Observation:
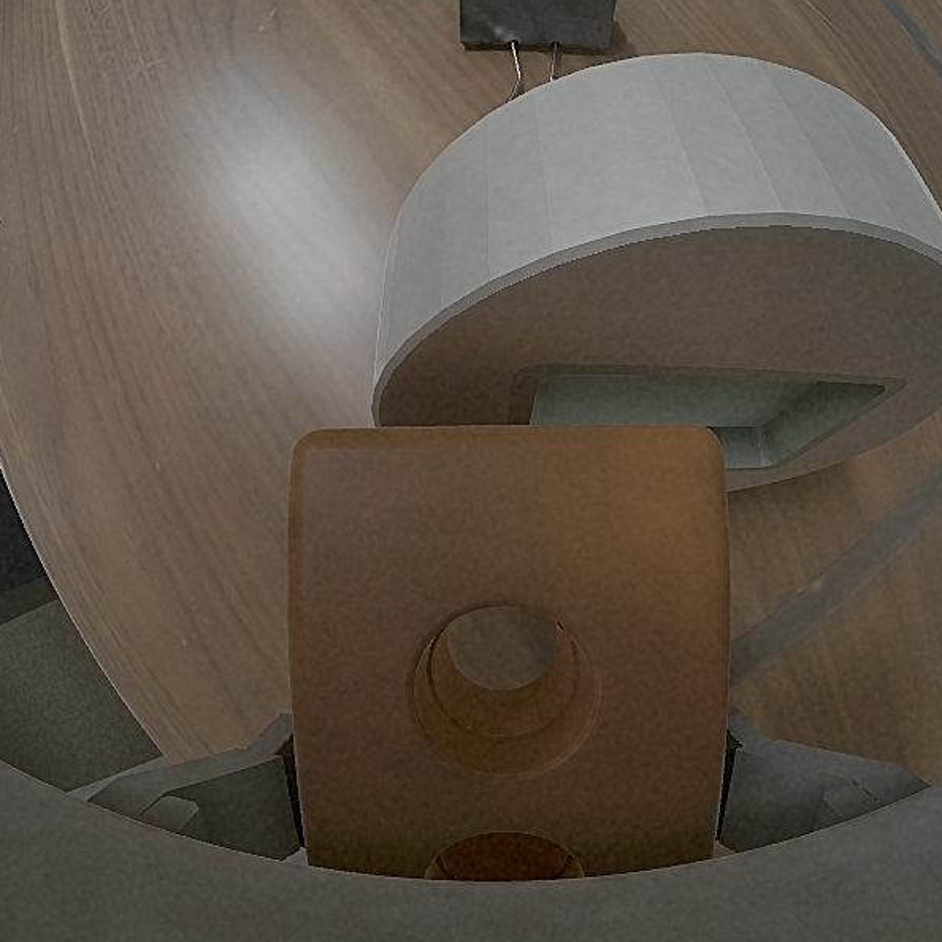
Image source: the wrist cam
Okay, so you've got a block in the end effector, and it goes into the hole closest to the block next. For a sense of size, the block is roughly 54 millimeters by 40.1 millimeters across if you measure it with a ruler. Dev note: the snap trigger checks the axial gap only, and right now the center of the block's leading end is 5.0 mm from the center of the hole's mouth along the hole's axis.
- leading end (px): (506, 452)
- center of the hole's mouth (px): (691, 433)
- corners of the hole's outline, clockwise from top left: (540, 373), (892, 385), (769, 467), (518, 472)
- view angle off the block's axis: 79°
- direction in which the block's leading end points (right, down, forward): [-0.01, -0.98, 0.19]
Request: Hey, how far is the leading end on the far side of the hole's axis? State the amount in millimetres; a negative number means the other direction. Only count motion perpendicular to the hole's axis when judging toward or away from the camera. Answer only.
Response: -14.2
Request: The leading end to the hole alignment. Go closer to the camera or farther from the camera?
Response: farther
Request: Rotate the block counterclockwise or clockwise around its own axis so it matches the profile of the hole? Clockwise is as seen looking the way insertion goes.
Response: clockwise
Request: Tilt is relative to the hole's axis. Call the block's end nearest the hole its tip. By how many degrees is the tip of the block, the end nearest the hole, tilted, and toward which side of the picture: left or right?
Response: 2° to the right
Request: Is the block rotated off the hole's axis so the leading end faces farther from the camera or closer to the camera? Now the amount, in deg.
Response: closer, 8°
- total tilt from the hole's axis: 8°
